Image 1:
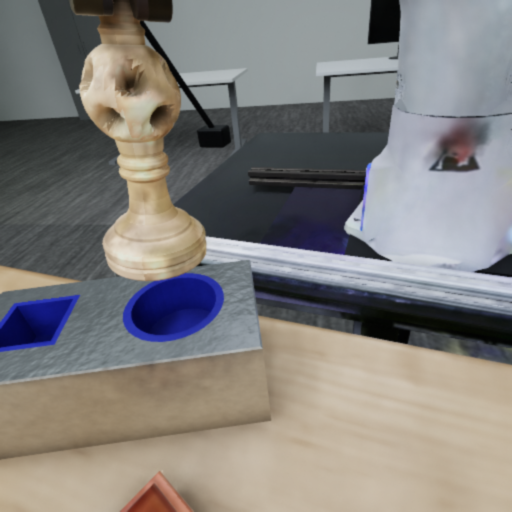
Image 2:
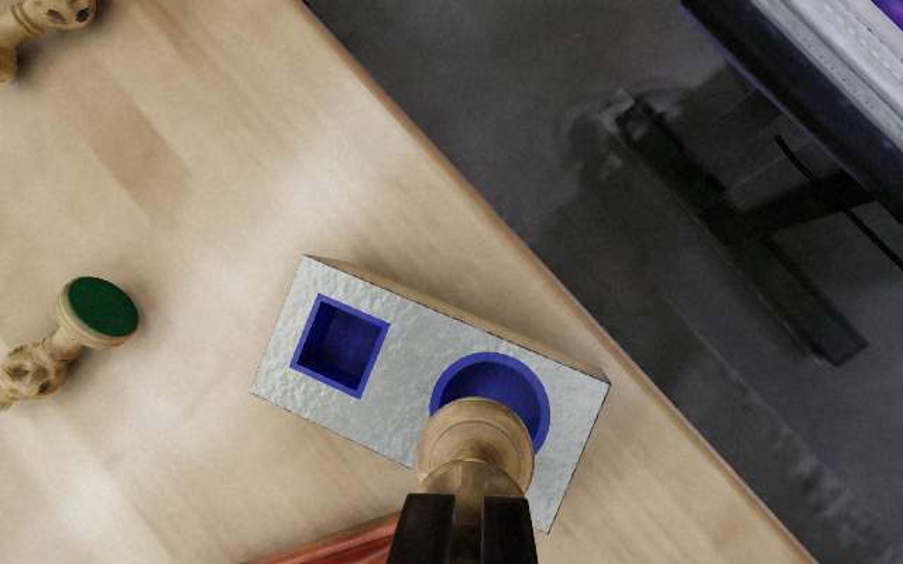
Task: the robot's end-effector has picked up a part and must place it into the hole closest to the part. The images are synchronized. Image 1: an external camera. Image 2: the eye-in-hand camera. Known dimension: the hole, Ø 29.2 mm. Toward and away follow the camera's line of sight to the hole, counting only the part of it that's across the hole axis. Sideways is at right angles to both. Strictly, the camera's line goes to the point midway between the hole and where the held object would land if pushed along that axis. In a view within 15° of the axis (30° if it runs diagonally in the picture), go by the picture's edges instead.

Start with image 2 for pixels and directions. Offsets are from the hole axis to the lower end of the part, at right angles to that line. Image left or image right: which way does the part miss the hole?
Image left
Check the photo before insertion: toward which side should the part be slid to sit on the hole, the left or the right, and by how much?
The right, 0.8 mm
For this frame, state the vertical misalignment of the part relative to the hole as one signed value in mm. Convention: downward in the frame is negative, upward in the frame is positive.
-5.4 mm
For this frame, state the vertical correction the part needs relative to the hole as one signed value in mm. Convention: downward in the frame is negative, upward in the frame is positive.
+5.4 mm
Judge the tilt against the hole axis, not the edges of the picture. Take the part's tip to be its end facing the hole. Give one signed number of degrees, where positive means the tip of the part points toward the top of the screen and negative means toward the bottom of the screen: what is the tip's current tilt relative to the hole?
2
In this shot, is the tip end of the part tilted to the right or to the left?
It's tilted to the left.
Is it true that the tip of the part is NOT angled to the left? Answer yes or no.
no
